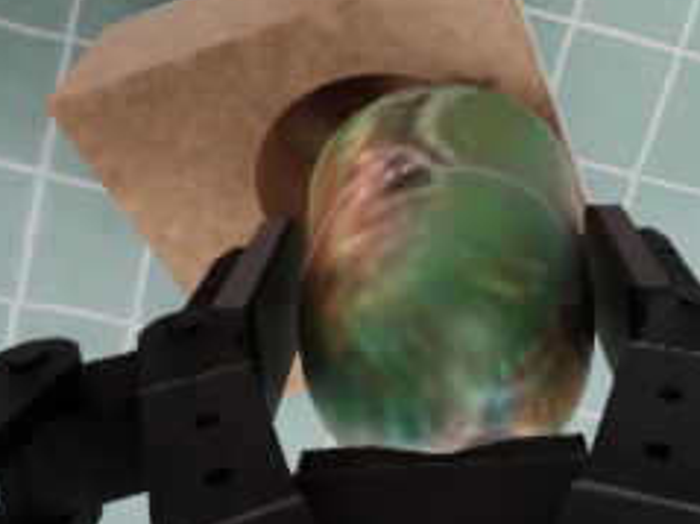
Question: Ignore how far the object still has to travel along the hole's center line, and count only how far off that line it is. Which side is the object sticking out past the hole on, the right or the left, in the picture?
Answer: right

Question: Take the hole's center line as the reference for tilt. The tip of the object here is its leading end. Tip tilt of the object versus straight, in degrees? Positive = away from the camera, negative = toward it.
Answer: +8°

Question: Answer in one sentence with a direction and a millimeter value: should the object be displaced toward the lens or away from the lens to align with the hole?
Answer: It should be displaced 1.6 mm away from the lens.

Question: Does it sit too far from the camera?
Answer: No.
